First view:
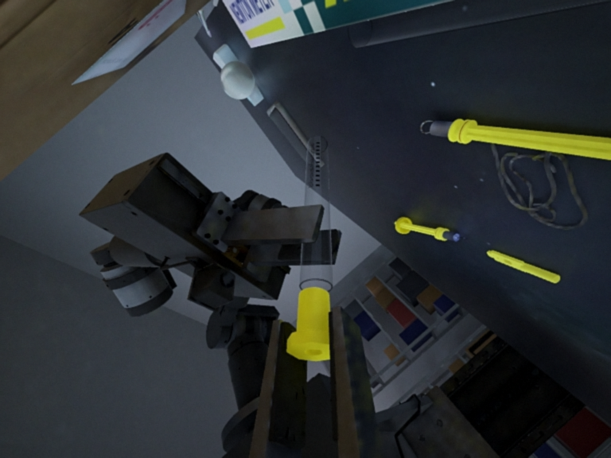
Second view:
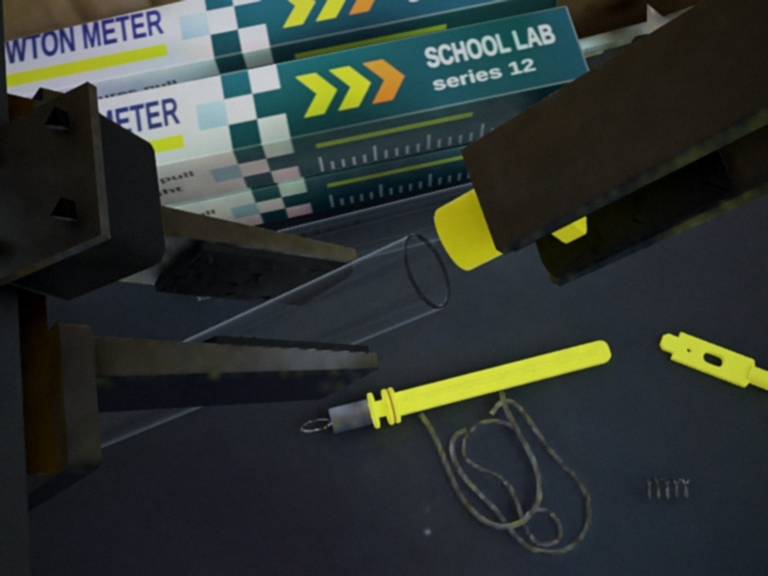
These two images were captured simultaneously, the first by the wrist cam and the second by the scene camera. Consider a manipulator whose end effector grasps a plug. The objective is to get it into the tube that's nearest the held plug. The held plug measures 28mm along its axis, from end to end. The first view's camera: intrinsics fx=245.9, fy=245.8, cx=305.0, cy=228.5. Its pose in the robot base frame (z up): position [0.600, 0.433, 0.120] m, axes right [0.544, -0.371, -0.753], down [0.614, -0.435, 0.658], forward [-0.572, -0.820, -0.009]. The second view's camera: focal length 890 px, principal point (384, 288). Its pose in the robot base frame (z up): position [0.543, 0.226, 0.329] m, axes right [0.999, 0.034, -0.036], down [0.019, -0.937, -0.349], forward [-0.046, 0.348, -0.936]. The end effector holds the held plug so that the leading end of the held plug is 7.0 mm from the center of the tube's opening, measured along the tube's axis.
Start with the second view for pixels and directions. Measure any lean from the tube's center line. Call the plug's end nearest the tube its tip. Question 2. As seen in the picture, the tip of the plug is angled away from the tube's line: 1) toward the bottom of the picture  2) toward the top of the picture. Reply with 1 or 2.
1
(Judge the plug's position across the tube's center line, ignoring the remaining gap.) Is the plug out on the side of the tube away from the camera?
Yes
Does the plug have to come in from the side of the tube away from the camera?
Yes
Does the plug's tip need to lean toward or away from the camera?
It needs to lean away from the camera.
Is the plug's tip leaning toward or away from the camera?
It's leaning toward the camera.
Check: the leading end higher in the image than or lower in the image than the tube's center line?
Higher
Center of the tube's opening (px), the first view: (316, 287)
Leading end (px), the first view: (314, 295)
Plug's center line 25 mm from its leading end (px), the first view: (313, 344)
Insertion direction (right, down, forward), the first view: [0.04, -0.78, 0.63]
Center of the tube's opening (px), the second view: (428, 270)
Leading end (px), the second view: (452, 240)
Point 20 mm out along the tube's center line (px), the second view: (503, 238)
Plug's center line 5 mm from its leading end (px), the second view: (470, 230)
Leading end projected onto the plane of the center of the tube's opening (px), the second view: (427, 251)
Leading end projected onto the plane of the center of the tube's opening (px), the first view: (314, 282)
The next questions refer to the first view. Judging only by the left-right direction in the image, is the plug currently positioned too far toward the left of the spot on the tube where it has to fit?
Yes
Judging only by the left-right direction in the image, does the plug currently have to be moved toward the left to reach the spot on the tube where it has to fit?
No
